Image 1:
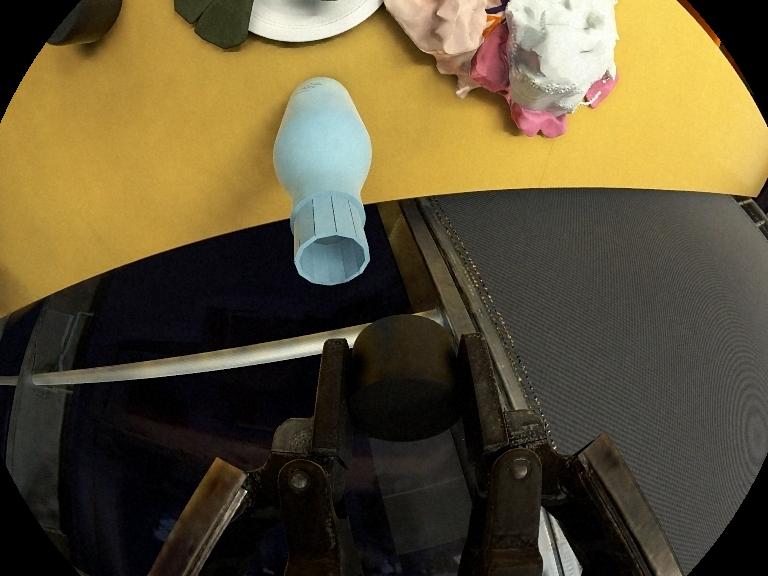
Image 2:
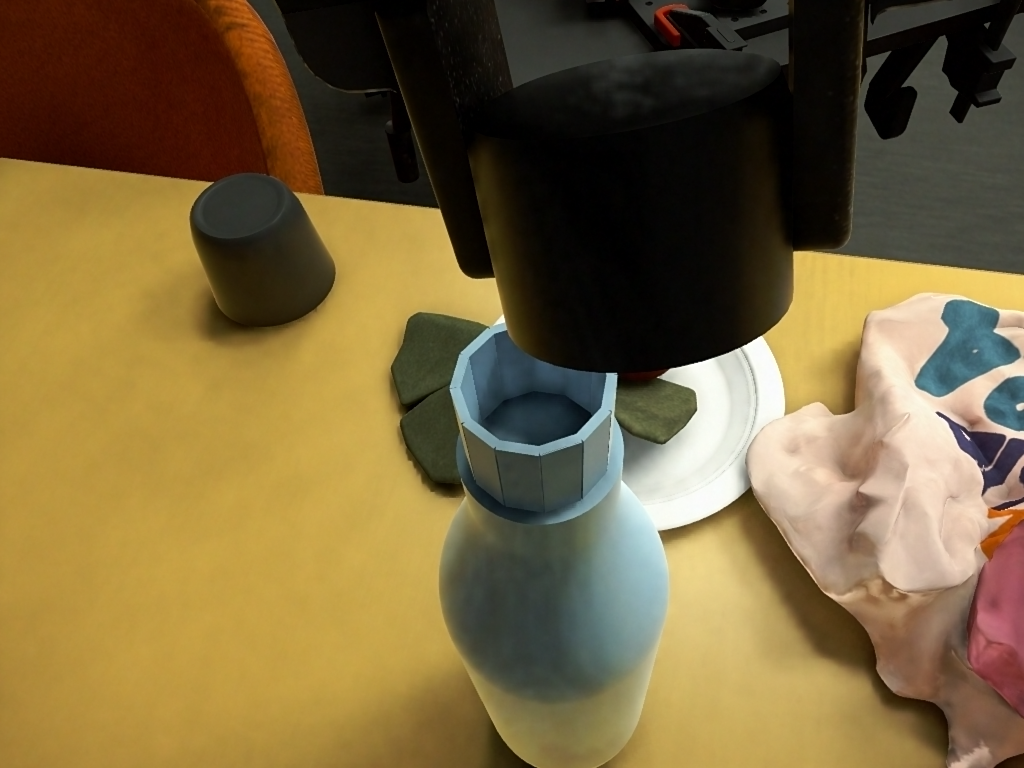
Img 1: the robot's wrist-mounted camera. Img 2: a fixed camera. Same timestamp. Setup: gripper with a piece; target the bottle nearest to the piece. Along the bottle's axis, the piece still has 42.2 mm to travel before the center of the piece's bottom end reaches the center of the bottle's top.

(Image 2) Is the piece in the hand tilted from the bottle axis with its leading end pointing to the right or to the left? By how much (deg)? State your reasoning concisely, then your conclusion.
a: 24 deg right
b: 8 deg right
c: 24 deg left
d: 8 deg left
Leading end at (644, 299)
20 mm back along its center line: (628, 150)
If it were straight, that would be at (657, 185)
The difference has a component of 25.3 px to the left
At about 8.73 px/mm, that's 25.3 / 8.73 = 2.9 mm
Its rear end leans asin(2.9 / 20) = 8° that way, so its leading end points to the right
Answer: b
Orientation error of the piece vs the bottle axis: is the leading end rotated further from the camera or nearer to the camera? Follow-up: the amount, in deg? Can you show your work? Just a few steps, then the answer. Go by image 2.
If it were straight, the piece would be seen about 39° from end-on
It's seen about 63° from end-on
Its rear end leans 63 - 39 = 24° further from the camera, so its leading end points nearer to the camera
Answer: Nearer, 24 deg
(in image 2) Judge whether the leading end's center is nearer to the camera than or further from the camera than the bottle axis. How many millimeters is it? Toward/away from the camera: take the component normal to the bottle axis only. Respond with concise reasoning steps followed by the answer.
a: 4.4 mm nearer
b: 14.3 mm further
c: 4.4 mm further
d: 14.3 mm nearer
Image 2: leading end at (644, 299), bottle at (533, 381)
Image 1: leading end at (403, 354), bottle at (332, 260)
Let g be the gap along the axis, d the offset away from image 2's camera, and s the offset to the right in image 2
s ≈ 17.3 mm
In image 2 it looks 9.7 mm out along the axis: 0.55 g + 0.83 d - 0.09 s = 9.7
In image 1 it looks 37.3 mm out along the axis: 0.72 g - 0.68 d - 0.16 s = 37.3
Solving: g = 42.1 mm, d = -14.3 mm
Answer: d
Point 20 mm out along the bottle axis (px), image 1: (338, 299)
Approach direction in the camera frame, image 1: [-0.22, -0.77, 0.60]
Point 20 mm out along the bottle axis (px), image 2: (527, 316)
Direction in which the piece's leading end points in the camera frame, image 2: [0.18, 0.83, 0.53]
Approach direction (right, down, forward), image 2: [0.07, 0.55, 0.84]
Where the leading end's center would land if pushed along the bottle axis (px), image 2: (626, 449)
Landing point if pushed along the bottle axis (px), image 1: (379, 270)
